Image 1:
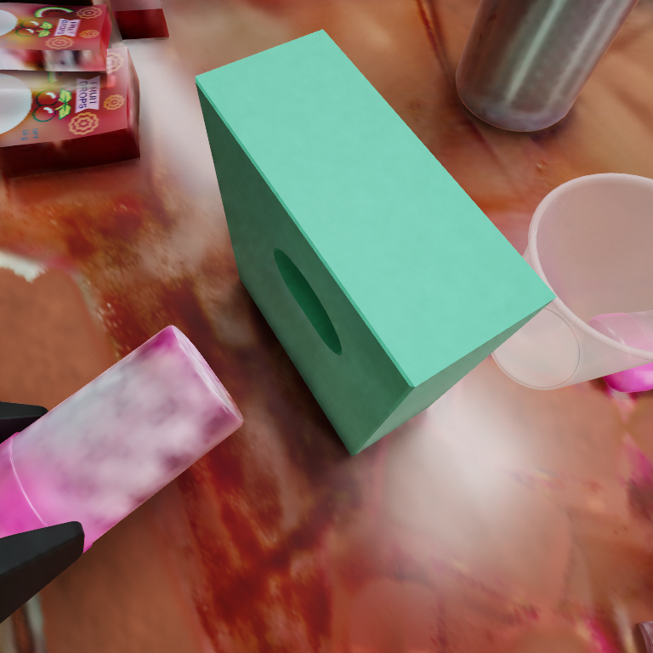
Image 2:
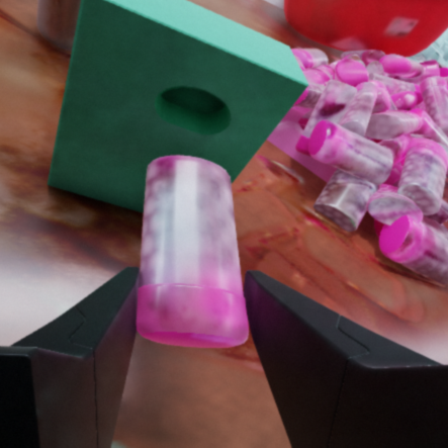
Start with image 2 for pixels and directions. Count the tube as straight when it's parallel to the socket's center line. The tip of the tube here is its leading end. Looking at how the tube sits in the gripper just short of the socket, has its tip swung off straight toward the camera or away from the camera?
Its tip has swung 12° toward the camera.
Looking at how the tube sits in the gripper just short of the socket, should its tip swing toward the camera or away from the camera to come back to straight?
Its tip should swing 12° away from the camera.
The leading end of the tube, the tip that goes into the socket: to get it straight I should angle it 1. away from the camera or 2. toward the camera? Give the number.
1
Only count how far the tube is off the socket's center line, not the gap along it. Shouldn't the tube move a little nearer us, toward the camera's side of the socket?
Yes
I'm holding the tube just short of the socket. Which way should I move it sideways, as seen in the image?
Right.
